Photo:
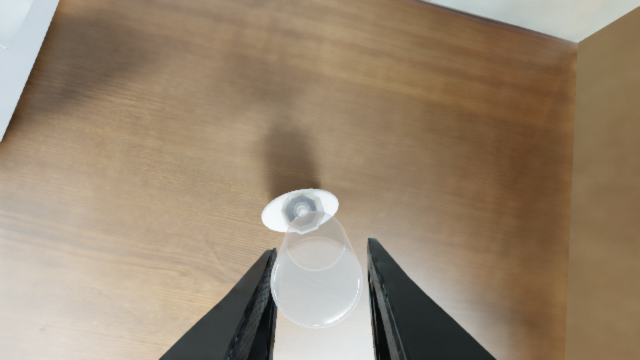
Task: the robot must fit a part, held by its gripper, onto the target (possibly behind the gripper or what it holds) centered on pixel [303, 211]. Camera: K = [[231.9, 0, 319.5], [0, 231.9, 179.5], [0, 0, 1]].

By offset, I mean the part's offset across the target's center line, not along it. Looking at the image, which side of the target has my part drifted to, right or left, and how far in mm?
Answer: Right, 5.9 mm
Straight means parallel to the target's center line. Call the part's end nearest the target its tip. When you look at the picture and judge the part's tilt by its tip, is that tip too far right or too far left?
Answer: The tip is too far right.
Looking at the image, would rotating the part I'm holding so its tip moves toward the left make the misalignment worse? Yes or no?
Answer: No
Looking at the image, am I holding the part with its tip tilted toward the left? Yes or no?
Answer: No
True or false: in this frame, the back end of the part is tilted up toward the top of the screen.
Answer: False
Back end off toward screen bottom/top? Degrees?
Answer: Toward screen bottom, 8°
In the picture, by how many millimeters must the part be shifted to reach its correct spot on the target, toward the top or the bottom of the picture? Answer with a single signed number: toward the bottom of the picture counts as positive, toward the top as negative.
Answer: -14.6 mm
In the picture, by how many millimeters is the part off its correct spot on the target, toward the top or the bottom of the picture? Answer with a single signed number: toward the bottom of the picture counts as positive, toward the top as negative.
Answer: +14.6 mm
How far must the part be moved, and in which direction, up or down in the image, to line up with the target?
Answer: 14.6 mm up
